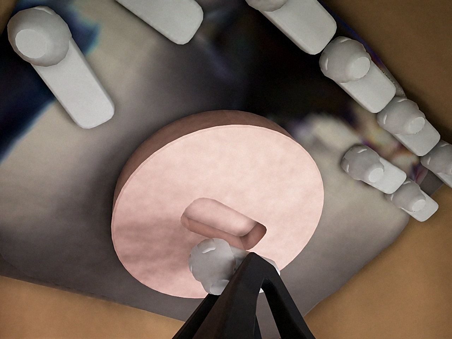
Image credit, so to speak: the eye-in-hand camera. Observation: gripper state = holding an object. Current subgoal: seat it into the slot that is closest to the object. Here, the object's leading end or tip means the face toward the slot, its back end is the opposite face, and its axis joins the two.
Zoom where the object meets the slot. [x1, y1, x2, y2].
[130, 169, 300, 339]
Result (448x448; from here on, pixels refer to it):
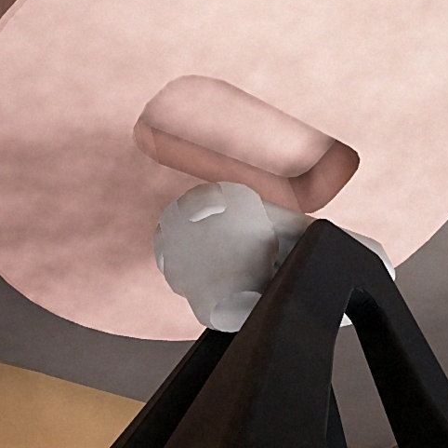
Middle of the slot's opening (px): [251, 149]
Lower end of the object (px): [271, 240]
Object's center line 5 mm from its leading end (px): [279, 262]
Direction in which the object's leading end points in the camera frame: [-0.27, -0.51, 0.81]
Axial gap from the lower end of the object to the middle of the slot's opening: 20.0 mm
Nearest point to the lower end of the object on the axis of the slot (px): [278, 223]
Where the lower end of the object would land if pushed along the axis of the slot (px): [244, 165]
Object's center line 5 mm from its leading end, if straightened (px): [279, 261]

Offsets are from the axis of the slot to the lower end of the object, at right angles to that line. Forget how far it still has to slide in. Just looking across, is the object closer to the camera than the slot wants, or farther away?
farther away

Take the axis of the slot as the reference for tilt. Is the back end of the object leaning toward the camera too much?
No

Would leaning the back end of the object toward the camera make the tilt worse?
No

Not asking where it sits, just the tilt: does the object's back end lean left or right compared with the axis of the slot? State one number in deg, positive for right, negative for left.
1.4
